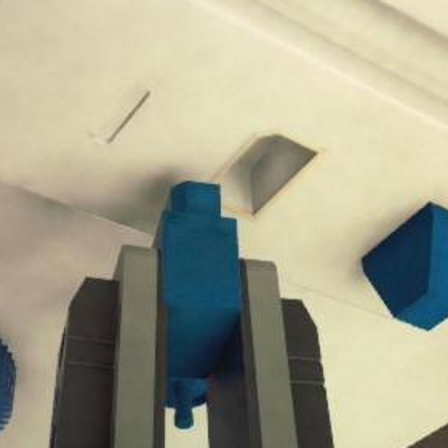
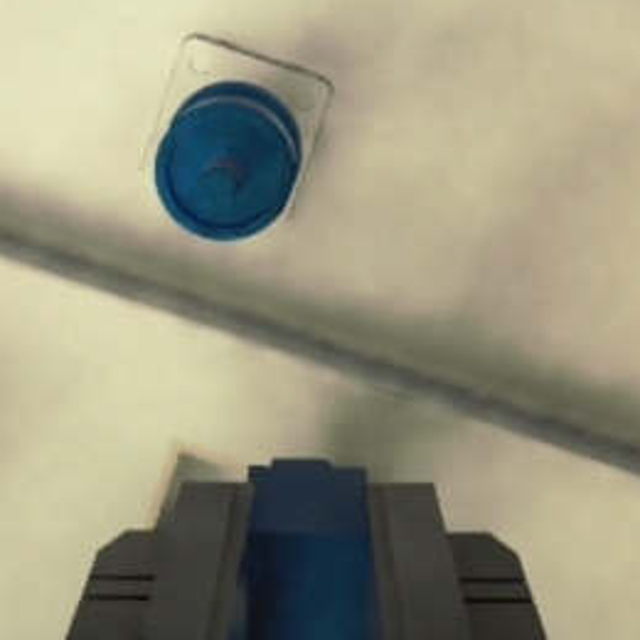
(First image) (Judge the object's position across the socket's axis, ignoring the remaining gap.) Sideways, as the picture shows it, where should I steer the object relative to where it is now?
Further right

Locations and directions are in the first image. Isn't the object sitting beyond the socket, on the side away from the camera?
Yes

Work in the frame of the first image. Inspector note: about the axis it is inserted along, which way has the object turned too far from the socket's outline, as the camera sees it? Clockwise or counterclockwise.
counterclockwise

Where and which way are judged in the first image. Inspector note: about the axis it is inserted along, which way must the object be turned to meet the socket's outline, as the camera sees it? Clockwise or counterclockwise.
clockwise

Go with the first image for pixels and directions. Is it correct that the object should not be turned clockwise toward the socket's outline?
No
